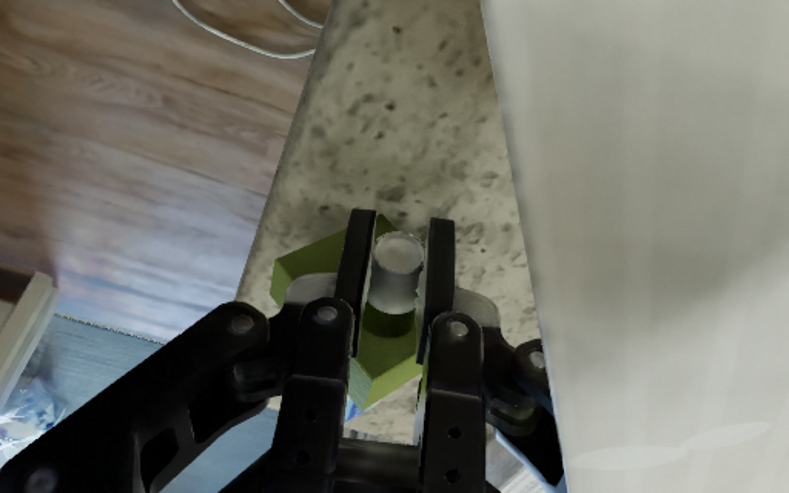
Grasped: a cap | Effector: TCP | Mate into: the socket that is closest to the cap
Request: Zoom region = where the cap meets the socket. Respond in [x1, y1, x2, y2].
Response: [280, 220, 440, 380]
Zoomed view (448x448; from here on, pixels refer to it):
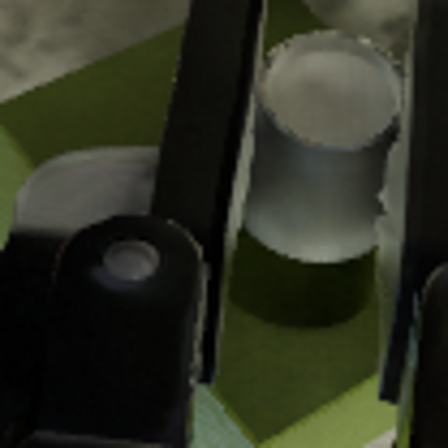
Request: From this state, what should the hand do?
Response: Tilt the cap's back end 7.1 degrees right and 6.7 degrees away from the camera, pivoting on its leading end. Then push it straight in.
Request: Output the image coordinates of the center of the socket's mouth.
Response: (292, 252)
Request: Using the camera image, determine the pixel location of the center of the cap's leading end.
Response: (317, 192)
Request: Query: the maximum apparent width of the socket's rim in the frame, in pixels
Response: 187 px
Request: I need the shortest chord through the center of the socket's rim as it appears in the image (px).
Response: 145 px
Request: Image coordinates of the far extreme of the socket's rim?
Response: (317, 185)
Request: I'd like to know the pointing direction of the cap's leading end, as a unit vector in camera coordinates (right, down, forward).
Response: [-0.08, 0.61, 0.79]
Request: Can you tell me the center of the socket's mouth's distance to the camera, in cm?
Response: 19.8 cm
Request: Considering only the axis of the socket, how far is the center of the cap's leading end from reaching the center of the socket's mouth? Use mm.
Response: 9.9 mm
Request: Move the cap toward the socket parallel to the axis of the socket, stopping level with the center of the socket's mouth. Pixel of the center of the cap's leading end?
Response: (296, 247)
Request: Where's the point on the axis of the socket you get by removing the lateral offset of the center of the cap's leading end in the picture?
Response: (313, 197)
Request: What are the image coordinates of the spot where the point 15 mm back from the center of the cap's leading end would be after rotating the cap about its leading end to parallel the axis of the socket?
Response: (351, 101)
